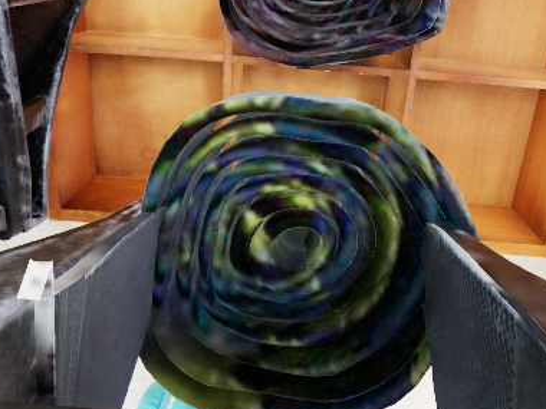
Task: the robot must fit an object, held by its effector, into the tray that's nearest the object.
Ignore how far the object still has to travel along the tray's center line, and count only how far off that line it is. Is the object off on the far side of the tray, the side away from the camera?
No

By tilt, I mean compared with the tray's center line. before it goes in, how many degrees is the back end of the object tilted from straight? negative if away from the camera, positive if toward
+11°

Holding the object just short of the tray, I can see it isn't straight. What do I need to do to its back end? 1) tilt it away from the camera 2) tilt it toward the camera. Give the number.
1

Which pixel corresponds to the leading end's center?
(298, 200)

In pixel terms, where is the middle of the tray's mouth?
(312, 153)

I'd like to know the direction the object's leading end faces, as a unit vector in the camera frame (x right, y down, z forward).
[0.01, -0.14, 0.99]

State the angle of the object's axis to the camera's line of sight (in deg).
15°

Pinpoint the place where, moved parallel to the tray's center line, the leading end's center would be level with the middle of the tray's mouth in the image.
(299, 149)

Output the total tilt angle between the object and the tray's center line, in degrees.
11°
